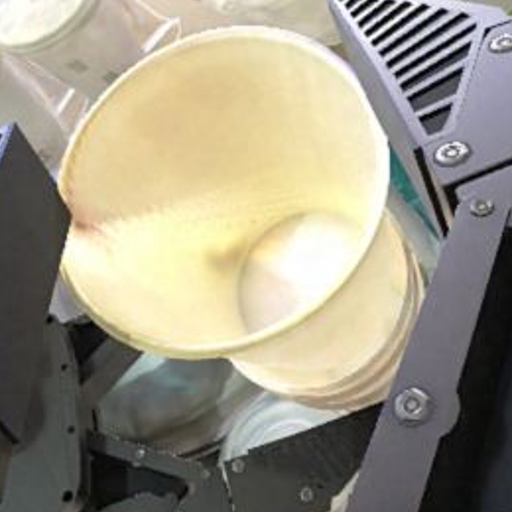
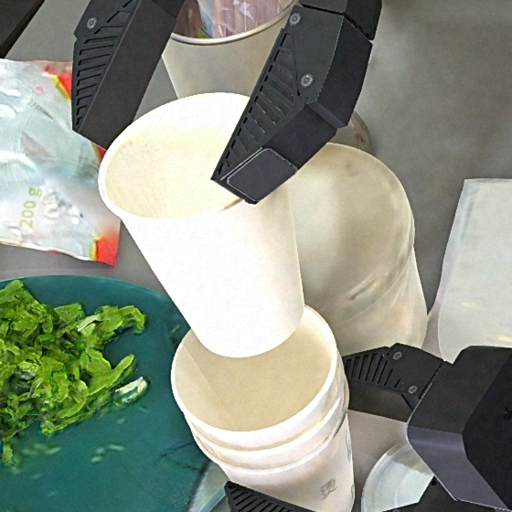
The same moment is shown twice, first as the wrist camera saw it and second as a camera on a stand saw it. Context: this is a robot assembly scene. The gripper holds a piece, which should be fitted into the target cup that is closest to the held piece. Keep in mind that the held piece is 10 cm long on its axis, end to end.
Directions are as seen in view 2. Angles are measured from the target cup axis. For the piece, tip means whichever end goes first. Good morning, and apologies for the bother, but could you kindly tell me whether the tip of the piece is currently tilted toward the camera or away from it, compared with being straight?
Toward
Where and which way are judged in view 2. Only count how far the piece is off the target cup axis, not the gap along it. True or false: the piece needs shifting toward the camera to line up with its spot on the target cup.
True
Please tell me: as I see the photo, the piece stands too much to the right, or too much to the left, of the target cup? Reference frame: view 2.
Too much to the right
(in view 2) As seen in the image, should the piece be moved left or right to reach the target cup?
Left
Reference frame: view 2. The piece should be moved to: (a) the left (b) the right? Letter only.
a
